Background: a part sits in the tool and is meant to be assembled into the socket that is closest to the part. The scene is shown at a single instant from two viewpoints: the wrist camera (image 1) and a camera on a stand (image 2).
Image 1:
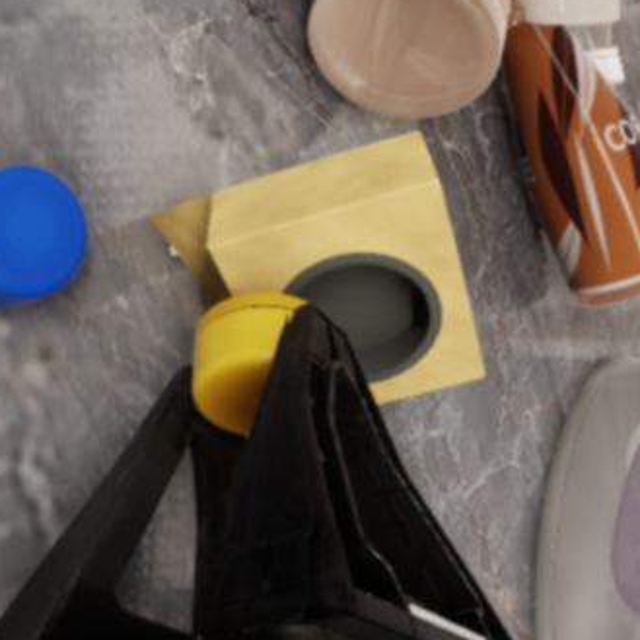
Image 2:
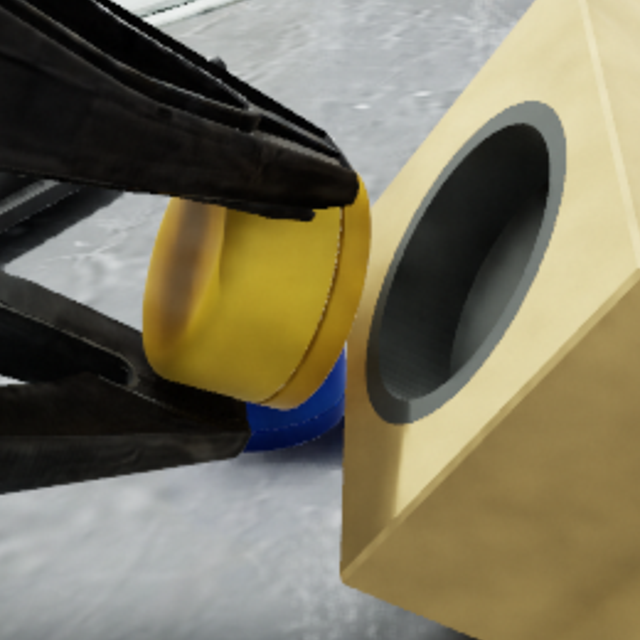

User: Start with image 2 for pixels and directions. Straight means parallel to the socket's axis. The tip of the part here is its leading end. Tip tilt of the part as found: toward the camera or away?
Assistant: As found, the tip is tilted 5° away from the camera.
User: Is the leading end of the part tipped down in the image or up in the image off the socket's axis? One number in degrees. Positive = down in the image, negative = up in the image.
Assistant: -9
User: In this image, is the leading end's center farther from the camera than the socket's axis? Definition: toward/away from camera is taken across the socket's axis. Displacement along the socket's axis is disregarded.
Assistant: yes
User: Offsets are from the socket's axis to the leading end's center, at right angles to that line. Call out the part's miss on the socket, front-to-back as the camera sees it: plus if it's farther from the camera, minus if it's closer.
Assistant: +18.5 mm
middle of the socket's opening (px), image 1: x=358, y=323
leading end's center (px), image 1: x=265, y=338
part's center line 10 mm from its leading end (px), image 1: x=264, y=376
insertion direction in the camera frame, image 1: [-0.02, -0.70, 0.72]
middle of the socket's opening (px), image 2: x=458, y=259
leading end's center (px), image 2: x=312, y=286
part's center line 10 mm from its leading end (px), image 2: x=236, y=265
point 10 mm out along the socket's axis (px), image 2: x=381, y=220
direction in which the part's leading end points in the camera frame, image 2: [0.88, 0.27, 0.38]
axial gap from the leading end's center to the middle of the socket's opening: 8.0 mm
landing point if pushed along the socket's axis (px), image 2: x=368, y=313
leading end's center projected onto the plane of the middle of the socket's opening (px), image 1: x=265, y=316
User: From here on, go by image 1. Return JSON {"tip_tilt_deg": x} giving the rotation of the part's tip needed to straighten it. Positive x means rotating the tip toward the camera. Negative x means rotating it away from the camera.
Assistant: {"tip_tilt_deg": -10}
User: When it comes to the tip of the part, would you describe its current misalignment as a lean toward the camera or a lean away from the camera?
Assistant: Toward
